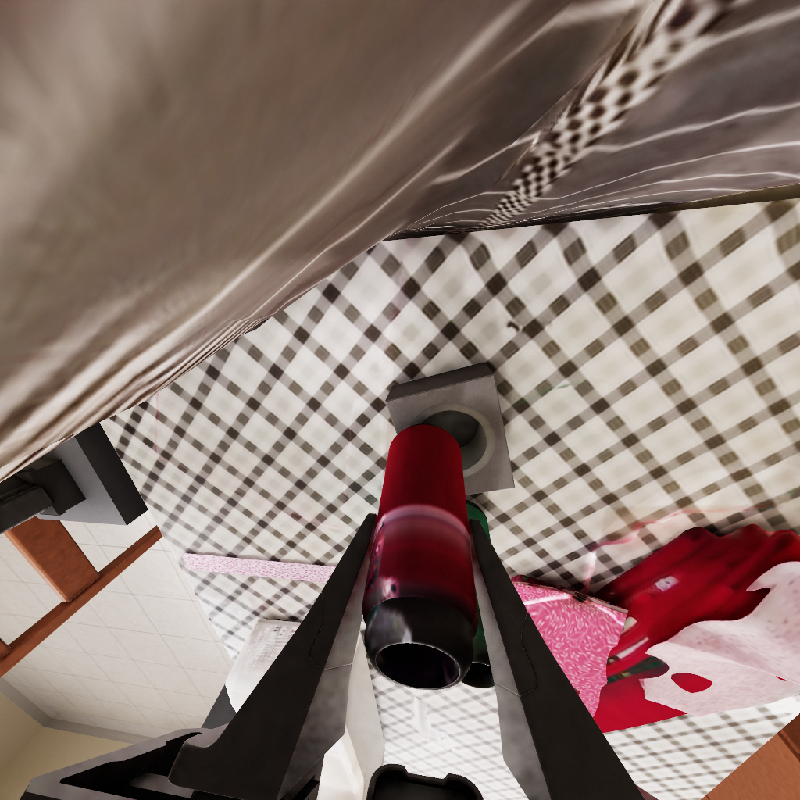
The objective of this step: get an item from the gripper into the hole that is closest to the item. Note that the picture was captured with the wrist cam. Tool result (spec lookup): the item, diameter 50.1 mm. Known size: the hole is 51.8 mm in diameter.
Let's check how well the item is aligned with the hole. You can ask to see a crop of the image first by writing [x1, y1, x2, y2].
[250, 390, 600, 740]
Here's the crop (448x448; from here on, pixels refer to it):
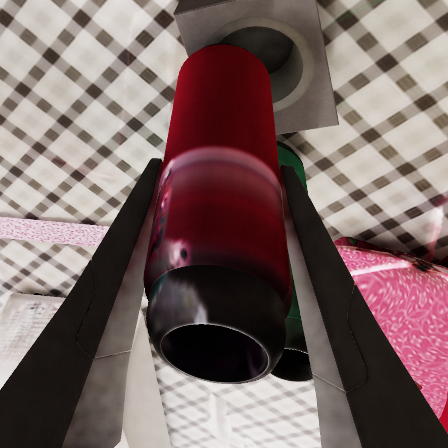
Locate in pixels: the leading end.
(223, 77)
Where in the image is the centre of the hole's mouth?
(255, 68)
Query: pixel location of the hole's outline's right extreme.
(303, 67)
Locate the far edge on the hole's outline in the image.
(256, 106)
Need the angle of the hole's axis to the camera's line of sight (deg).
31.3°
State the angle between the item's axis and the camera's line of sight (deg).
33.4°
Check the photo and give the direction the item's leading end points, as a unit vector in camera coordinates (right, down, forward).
[0.11, -0.37, 0.92]
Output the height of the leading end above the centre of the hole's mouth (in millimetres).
4.0 mm
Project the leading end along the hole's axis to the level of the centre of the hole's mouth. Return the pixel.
(223, 73)
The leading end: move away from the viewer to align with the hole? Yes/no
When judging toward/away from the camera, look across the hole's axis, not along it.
No
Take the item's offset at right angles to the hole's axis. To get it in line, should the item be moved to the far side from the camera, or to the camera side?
To the camera side, 3.1 mm.
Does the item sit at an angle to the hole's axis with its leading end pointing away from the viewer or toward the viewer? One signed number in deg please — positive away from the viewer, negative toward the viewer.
-0.6
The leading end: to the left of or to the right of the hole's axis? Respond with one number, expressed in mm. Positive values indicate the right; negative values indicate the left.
-18.3
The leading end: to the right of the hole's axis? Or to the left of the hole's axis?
Left
